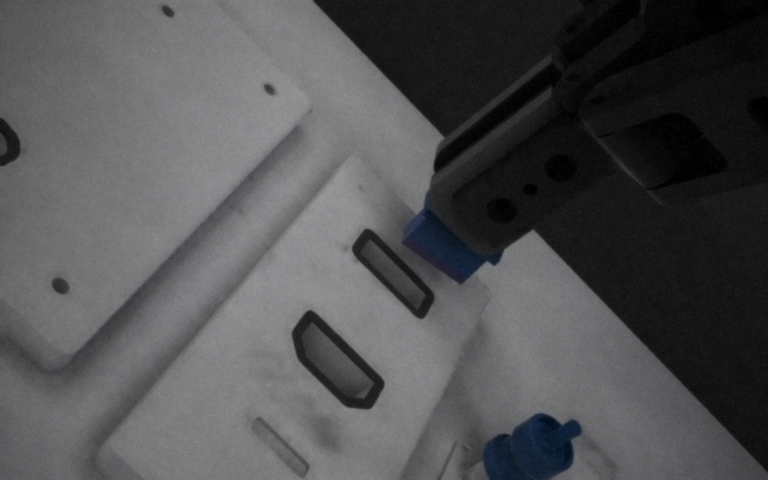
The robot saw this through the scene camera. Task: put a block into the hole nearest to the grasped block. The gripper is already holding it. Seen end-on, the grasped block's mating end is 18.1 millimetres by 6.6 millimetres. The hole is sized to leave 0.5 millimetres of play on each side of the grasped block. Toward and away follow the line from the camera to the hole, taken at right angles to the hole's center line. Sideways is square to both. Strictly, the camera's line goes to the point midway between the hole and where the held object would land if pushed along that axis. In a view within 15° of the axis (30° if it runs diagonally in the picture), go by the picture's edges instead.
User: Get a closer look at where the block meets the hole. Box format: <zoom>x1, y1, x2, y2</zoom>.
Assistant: <zoom>330, 180, 490, 340</zoom>
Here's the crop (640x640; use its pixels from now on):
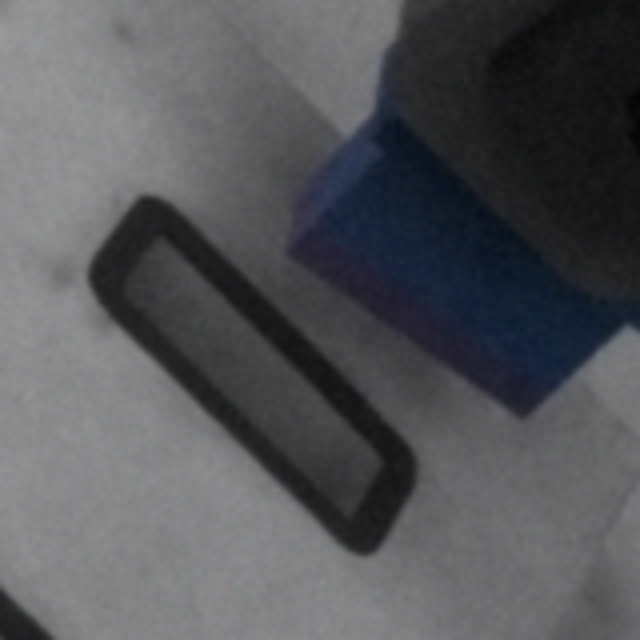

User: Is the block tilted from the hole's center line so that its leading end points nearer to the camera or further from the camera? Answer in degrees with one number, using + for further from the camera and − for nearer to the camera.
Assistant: -5

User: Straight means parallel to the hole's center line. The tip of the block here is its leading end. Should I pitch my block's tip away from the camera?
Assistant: Yes.

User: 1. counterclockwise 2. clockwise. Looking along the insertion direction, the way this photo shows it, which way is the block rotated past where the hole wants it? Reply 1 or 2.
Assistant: 1

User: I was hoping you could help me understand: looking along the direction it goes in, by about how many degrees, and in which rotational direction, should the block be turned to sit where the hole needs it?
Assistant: 12° clockwise

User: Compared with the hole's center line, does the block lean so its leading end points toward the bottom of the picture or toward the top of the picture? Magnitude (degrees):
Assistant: Down, 6 deg

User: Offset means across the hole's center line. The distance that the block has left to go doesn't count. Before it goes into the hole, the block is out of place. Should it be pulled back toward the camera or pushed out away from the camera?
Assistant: Pulled back

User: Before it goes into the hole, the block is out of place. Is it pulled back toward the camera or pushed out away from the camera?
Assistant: Pushed out

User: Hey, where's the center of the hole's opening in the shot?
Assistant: (257, 373)

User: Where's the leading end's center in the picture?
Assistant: (409, 307)

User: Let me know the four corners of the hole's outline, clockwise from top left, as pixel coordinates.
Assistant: (163, 225), (391, 455), (352, 524), (117, 289)

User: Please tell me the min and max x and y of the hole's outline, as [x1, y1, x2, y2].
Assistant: [117, 225, 391, 524]

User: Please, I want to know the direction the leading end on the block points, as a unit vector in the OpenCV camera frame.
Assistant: [-0.60, 0.62, 0.51]

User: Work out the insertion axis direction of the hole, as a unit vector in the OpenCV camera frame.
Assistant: [-0.63, 0.51, 0.58]

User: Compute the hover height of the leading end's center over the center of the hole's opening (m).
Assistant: 0.008 m

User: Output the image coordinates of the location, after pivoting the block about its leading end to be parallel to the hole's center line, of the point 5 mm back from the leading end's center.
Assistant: (465, 264)

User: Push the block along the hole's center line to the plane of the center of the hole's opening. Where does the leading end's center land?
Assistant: (324, 372)

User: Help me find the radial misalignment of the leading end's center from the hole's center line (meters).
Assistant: 0.006 m
